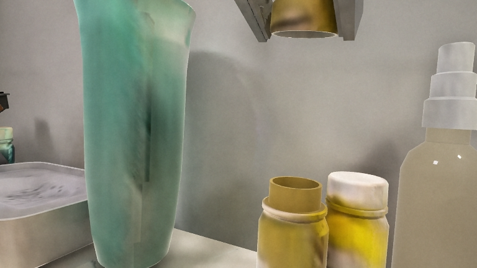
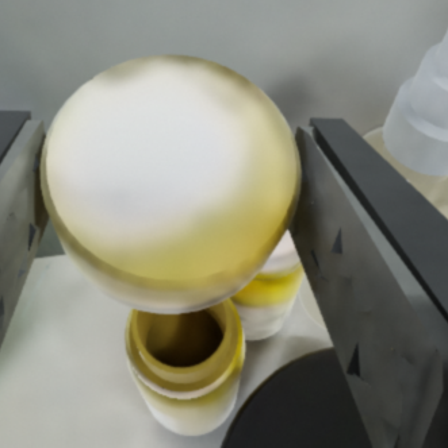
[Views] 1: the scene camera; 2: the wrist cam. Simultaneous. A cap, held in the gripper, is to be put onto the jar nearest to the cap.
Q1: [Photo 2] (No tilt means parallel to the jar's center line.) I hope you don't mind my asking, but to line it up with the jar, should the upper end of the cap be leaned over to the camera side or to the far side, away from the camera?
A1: Far side
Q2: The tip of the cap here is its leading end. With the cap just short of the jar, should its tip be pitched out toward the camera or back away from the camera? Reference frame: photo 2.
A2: Out toward the camera
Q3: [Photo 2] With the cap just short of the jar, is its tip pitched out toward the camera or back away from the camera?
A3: Back away from the camera
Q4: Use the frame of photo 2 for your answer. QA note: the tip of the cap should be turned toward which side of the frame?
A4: Right
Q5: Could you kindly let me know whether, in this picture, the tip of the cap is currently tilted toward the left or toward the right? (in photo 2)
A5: The tip is tilted toward the left.
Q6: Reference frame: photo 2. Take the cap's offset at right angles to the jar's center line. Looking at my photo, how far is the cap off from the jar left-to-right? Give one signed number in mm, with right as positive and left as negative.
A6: +1 mm
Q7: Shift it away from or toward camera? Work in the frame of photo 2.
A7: Away
